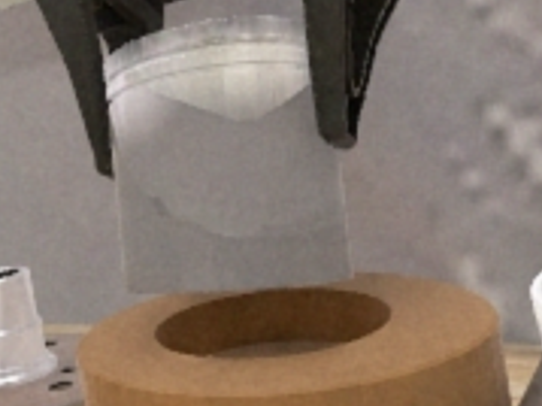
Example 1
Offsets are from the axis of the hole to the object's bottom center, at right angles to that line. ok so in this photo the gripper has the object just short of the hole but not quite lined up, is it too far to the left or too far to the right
too far to the left

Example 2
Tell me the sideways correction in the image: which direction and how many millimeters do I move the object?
Right, 6.6 mm

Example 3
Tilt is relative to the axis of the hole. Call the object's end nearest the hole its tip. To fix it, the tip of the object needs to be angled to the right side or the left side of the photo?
It needs to be angled to the right side.

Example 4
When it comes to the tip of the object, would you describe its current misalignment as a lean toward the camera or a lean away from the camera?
Toward

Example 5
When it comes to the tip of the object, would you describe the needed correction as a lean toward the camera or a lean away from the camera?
Away

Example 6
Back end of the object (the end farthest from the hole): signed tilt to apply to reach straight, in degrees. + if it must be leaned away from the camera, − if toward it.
-11°
